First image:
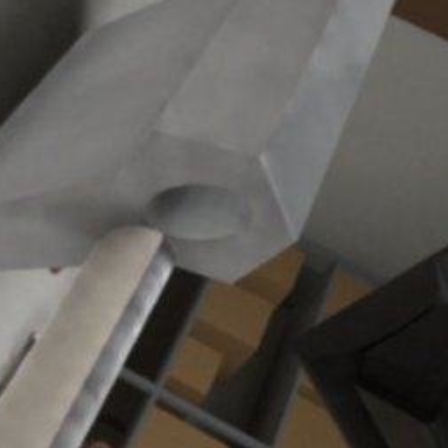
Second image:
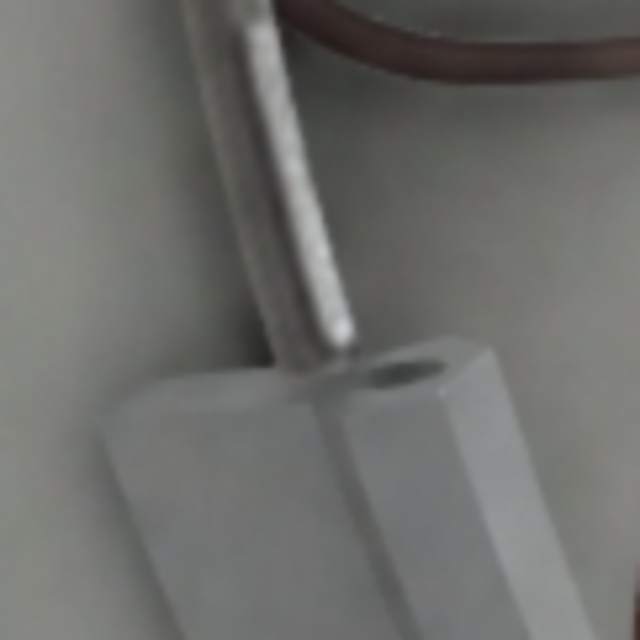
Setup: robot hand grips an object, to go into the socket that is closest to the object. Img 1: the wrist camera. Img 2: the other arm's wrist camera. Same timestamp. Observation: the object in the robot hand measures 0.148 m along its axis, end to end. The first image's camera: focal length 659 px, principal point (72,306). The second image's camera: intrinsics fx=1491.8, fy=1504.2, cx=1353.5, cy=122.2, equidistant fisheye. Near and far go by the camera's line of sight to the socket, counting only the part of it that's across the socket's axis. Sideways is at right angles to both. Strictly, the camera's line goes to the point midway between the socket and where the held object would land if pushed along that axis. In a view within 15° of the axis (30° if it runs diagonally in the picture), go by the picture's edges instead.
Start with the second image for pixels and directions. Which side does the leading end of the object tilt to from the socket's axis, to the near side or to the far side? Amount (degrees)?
1 deg to the far side

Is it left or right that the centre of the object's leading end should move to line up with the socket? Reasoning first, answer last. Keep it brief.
Leading end at (324,381), socket at (396,374)
Gap along the axis ≈ 0.7 mm
Pushed straight in, it lands at (327,388)
Its miss has a component of 70.6 px left
Scale that way ≈ 9.79 px/mm
Offset = 70.6 / 9.79 = 7.2 mm
=> right
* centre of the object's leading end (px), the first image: (138,240)
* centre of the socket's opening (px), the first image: (195,213)
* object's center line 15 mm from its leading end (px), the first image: (79,343)
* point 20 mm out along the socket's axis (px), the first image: (112,365)
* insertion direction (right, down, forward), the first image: [0.45, -0.72, 0.53]
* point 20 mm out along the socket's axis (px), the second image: (336,169)
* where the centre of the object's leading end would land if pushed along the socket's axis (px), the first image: (141,236)
